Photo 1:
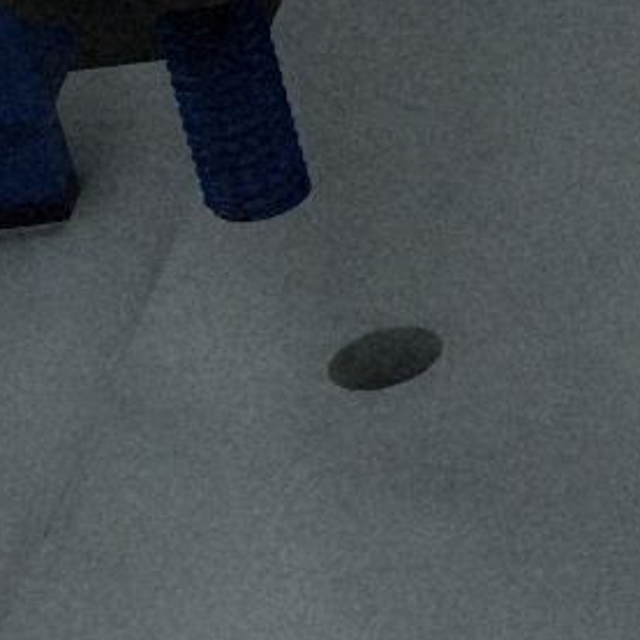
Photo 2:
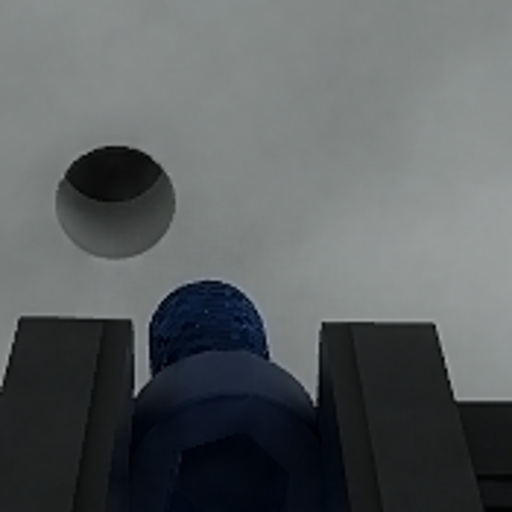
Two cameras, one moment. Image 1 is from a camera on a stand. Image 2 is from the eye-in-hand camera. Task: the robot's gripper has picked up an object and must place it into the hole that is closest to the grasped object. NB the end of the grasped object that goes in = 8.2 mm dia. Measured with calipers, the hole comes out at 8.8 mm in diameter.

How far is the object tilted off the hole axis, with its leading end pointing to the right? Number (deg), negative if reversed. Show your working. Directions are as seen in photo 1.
Leading end at (259, 196)
10 mm back along its center line: (225, 81)
If it were straight, that would be at (224, 81)
The difference has a component of 1.6 px to the right
At about 13.53 px/mm, that's 1.6 / 13.53 = 0.1 mm
Its tail end leans asin(0.1 / 10) = 1° that way, so its leading end points to the left
So: -1

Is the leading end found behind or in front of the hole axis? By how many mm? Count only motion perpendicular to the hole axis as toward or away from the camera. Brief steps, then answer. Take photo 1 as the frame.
Photo 1: leading end at (259, 196), hole at (384, 356)
Photo 2: leading end at (206, 335), hole at (115, 203)
Let g be the gap along the axis, d the offset away from photo 1's camera, and s the offset to the right in photo 1
s ≈ -5.7 mm
In photo 1 it looks 14.1 mm out along the axis: 0.87 g + 0.48 d = 14.1
In photo 2 it looks 5.8 mm across the axis (right is positive): -0.95 d - 0.3 s = 5.8
Solving: g = 18.6 mm, d = -4.3 mm
So: in front, 4.3 mm
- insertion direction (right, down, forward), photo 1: [0.24, 0.83, 0.51]
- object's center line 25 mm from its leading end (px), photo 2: (225, 476)
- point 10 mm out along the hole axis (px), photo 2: (117, 245)
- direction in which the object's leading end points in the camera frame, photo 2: [-0.05, -0.30, 0.95]
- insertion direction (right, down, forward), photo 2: [-0.06, -0.31, 0.95]
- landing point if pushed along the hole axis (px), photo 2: (194, 249)
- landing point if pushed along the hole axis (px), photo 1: (321, 404)
